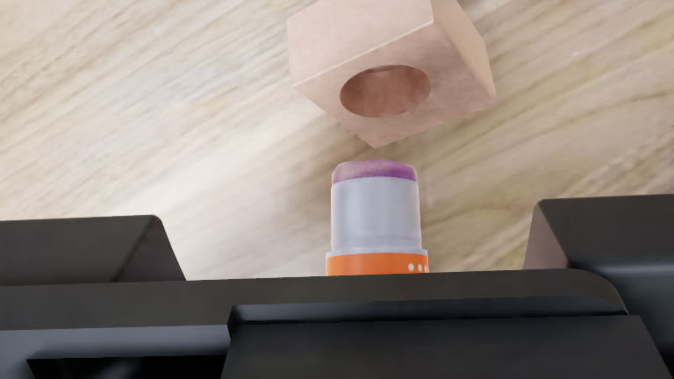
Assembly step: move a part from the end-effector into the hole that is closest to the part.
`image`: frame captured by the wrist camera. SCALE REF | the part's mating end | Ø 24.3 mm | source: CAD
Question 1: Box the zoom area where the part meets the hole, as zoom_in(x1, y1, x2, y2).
zoom_in(210, 0, 530, 320)
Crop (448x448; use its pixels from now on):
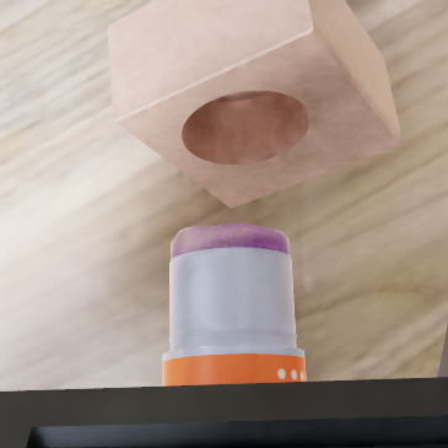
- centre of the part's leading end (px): (228, 233)
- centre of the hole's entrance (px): (245, 130)
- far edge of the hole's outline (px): (249, 163)
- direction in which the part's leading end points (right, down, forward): [-0.02, -0.98, 0.22]
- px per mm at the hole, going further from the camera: 2.6
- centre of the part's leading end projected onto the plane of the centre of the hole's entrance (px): (216, 132)
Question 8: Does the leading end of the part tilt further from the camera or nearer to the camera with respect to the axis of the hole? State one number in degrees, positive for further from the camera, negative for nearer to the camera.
-12.0
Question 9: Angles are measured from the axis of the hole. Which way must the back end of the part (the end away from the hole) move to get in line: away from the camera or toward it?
Toward it
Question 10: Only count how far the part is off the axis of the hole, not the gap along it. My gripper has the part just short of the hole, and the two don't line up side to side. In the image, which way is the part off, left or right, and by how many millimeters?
Left, 6.3 mm
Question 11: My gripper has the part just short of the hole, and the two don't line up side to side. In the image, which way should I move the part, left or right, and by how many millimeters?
Right, 6.3 mm
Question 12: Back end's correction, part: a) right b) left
a
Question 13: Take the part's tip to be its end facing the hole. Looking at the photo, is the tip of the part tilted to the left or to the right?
To the right.
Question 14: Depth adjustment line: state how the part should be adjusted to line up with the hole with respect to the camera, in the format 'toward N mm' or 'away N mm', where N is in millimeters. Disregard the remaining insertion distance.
away 0.8 mm
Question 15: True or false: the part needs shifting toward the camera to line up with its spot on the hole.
False
